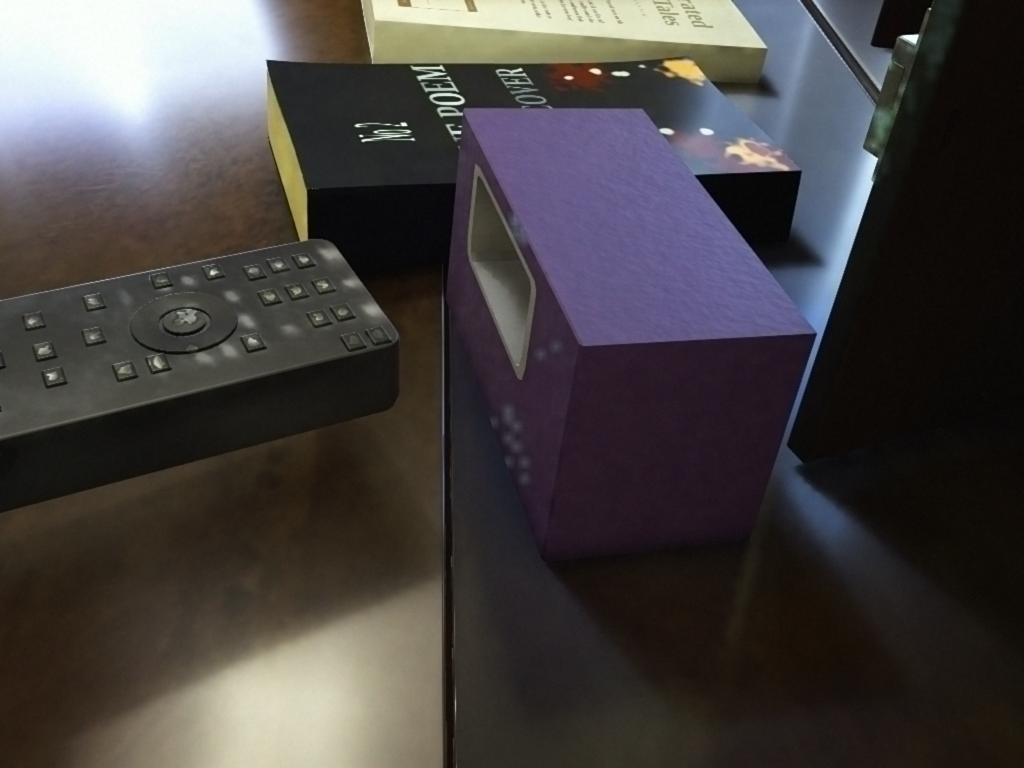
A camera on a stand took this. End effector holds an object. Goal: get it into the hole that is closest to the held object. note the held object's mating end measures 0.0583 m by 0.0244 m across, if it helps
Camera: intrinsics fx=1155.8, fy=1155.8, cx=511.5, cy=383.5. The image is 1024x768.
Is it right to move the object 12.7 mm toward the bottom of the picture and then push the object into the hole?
No. That move goes the wrong way. Tilt the object's back end 10 deg toward the top of the picture and 9 deg further from the camera, pivoting on its leading end. Move the object 12.7 mm toward the top of the picture. Then slide it straight in.
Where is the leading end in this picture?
x=366, y=317
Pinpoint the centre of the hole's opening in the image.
x=497, y=267
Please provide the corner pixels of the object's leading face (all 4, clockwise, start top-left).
x=331, y=237, x=404, y=337, x=403, y=404, x=333, y=300
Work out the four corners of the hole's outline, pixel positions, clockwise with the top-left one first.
x=478, y=170, x=532, y=283, x=519, y=373, x=469, y=254
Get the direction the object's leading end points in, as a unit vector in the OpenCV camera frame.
[0.89, -0.24, 0.40]
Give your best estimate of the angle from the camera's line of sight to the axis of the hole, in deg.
75 deg
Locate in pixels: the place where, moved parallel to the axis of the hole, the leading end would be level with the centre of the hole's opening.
x=498, y=311
